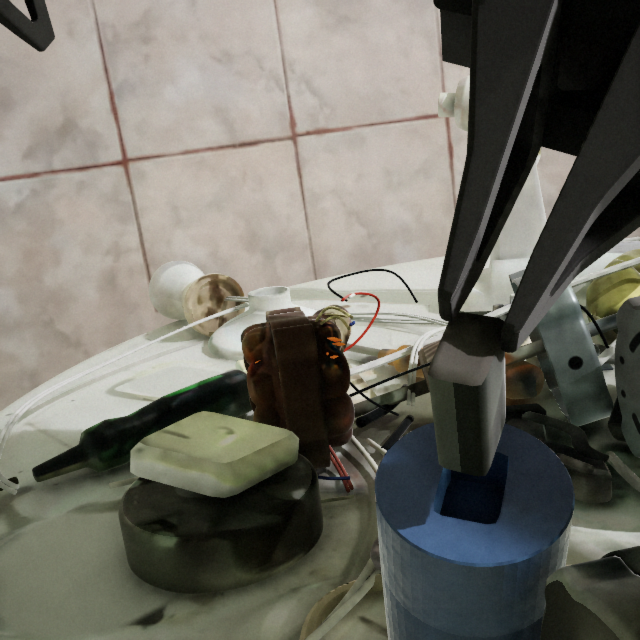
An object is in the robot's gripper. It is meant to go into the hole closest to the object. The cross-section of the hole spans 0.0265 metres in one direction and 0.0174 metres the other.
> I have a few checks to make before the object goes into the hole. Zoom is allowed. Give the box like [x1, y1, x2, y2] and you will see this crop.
[270, 270, 640, 640]
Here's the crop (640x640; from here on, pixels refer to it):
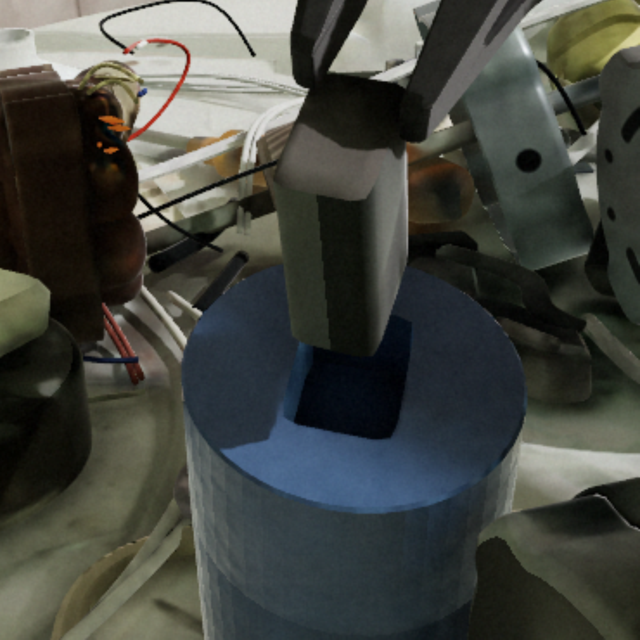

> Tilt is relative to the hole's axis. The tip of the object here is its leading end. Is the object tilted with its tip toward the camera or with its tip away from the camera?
It's tilted 9° with its tip away from the camera.

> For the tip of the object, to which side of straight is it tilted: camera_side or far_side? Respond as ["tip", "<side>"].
["tip", "far_side"]

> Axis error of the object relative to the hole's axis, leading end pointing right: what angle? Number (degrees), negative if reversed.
3

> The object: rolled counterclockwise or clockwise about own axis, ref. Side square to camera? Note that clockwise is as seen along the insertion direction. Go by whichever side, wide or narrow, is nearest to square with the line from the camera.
Clockwise

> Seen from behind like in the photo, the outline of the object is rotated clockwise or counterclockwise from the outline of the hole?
clockwise

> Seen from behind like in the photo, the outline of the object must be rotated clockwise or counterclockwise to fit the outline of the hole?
counterclockwise

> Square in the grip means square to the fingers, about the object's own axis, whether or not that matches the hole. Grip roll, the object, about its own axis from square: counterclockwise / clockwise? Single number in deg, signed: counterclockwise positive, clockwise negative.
5

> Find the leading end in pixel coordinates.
(351, 296)

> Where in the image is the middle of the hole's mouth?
(349, 367)

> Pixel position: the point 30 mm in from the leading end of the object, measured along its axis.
(342, 160)

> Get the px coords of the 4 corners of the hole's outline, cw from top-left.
(310, 301), (416, 318), (394, 444), (277, 420)

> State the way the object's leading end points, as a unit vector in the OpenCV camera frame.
[0.18, 0.72, 0.67]

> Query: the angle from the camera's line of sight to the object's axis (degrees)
37°

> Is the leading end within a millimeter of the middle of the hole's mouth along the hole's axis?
No

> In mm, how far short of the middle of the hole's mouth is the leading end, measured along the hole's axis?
16 mm

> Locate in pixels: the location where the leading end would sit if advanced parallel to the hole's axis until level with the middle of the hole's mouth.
(349, 369)

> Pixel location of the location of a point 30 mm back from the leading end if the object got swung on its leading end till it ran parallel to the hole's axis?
(356, 136)

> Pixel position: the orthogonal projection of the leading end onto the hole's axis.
(352, 294)

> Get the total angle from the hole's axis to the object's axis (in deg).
10°
